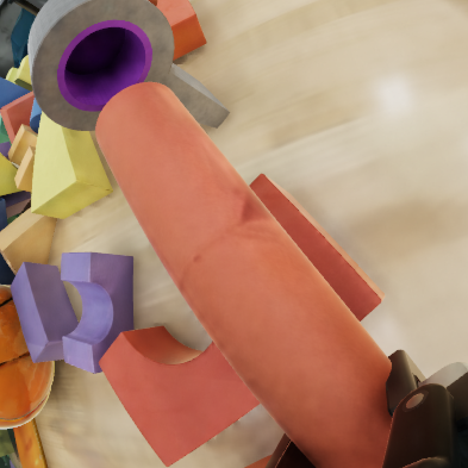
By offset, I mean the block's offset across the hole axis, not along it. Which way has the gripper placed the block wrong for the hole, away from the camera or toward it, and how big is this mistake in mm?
Away from the camera, 15 mm.

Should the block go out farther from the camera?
No

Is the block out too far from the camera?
Yes

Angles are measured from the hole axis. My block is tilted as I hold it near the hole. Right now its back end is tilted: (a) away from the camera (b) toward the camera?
a

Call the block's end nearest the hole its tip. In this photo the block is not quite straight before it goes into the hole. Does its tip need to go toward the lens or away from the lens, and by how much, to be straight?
Away from the lens, 4°

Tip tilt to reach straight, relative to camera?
4° away from the camera.
